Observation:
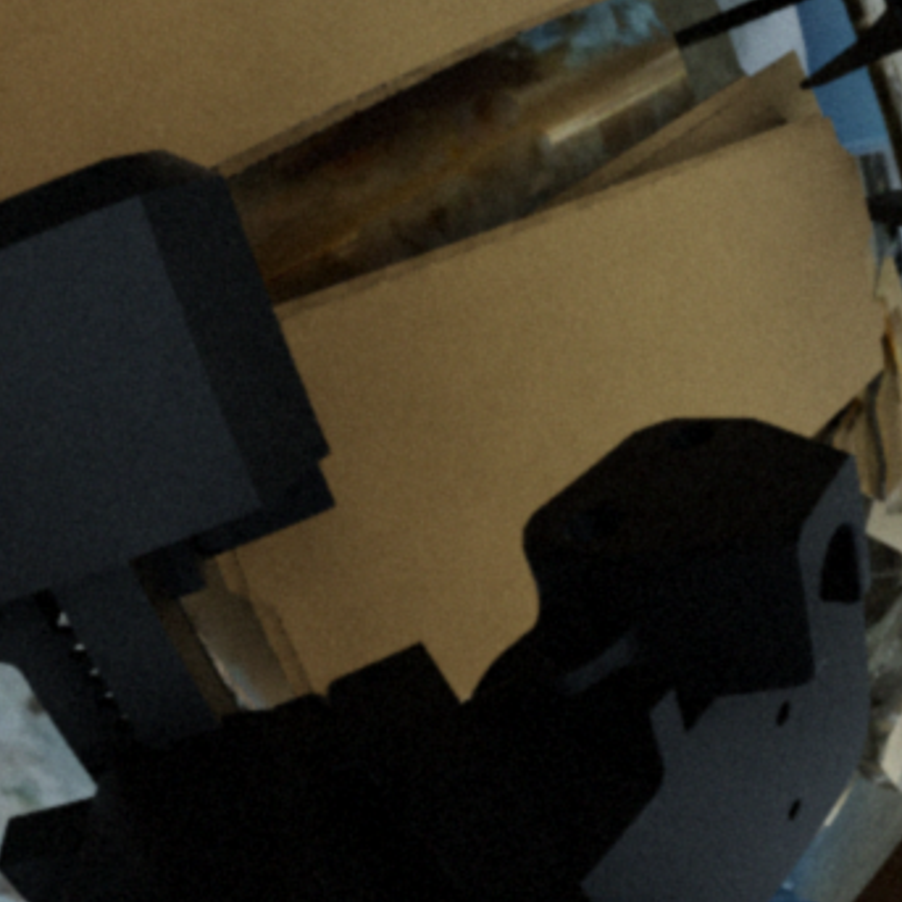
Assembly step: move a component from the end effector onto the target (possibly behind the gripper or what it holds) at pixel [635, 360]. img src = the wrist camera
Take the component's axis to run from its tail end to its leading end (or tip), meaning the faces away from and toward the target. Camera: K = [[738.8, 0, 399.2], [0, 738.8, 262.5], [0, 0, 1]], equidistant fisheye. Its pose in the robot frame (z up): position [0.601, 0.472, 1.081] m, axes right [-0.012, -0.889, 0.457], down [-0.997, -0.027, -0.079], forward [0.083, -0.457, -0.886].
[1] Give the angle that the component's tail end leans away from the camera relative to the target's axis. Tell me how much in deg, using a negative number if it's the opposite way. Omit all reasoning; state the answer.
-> -2
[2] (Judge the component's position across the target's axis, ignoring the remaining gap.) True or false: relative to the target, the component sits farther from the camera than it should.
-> False
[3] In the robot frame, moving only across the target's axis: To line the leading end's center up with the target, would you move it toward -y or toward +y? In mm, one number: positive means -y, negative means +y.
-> 10
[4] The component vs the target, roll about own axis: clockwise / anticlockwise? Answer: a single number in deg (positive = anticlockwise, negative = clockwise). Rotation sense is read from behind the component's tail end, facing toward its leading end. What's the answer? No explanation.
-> -10
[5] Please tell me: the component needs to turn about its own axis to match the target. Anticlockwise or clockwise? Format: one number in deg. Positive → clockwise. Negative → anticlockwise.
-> -10
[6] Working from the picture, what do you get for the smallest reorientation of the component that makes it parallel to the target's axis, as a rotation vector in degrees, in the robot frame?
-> [2, 0, 0]
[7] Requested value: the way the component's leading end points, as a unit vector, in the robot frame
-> [0.00, -0.03, -1.00]
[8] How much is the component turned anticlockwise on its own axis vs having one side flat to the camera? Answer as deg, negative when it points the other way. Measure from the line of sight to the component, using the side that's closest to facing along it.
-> 23
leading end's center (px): (658, 361)
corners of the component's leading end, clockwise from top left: (134, 356), (827, 109), (883, 353), (310, 756)
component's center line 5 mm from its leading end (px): (669, 361)
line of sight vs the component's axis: 45°
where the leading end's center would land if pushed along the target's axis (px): (616, 360)
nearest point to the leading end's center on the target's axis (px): (678, 361)
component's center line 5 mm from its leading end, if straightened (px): (669, 361)
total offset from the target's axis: 10 mm
